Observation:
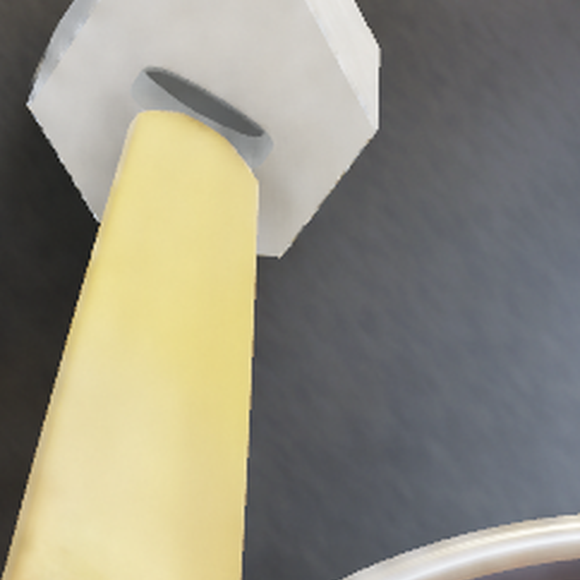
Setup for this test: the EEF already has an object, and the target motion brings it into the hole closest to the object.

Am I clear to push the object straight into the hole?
Not yet. Swing the object's tail end 3° farther from the camera, pivoting on its leading end. Shift the object 2 mm closer to the camera. Then guide it straight in.

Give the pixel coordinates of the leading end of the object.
[196, 142]

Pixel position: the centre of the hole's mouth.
[201, 118]

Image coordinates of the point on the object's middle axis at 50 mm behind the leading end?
[162, 303]

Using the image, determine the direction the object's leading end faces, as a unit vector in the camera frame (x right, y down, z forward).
[0.06, -0.37, 0.93]

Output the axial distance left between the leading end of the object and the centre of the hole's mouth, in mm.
4 mm

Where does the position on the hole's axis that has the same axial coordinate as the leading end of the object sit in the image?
[199, 131]

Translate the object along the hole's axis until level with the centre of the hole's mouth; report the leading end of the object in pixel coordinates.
[198, 129]

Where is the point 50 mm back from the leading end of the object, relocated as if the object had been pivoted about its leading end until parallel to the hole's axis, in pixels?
[160, 324]

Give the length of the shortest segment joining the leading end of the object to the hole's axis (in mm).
2 mm
